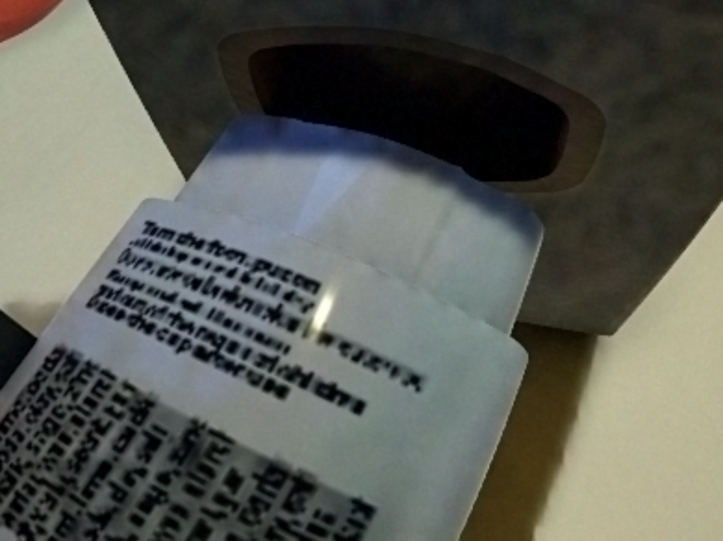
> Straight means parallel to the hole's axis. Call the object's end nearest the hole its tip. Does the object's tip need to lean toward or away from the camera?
It needs to lean toward the camera.
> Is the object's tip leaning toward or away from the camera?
It's leaning away from the camera.
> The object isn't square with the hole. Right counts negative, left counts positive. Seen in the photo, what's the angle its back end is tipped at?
8°
